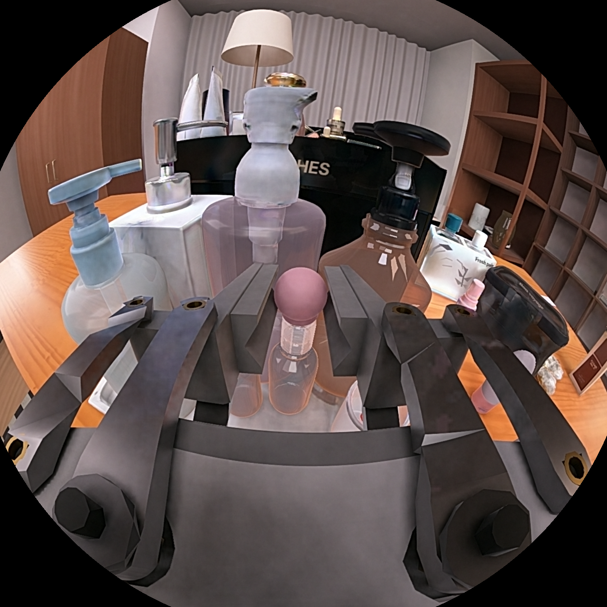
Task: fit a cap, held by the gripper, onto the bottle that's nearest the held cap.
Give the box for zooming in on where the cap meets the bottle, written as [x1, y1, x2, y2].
[260, 250, 370, 360]
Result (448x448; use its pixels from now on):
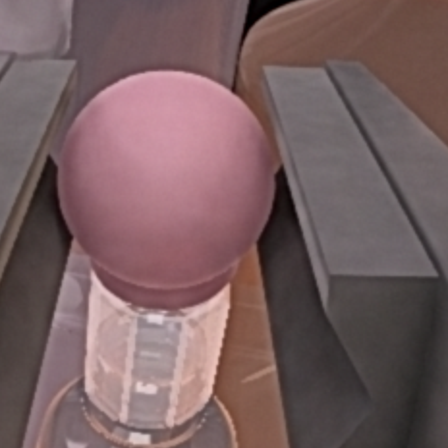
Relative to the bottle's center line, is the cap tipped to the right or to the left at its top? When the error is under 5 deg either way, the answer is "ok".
ok
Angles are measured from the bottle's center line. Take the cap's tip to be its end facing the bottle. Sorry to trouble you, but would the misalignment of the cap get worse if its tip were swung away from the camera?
Yes
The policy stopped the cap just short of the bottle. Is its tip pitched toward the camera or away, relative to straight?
Its tip is pitched away from the camera.
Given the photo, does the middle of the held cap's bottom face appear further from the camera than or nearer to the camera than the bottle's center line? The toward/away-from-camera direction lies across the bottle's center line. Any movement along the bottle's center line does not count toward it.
further
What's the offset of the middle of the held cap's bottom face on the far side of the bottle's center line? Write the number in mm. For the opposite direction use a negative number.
2.3
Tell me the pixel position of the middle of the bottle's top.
(161, 273)
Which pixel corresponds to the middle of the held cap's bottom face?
(164, 250)
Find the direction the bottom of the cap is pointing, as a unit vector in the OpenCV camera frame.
[-0.03, 0.66, 0.75]
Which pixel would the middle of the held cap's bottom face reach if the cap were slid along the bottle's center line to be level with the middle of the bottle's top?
(162, 261)
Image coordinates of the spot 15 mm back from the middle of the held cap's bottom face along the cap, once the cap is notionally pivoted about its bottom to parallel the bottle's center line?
(176, 154)
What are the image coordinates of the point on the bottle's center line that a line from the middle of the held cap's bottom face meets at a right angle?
(163, 262)
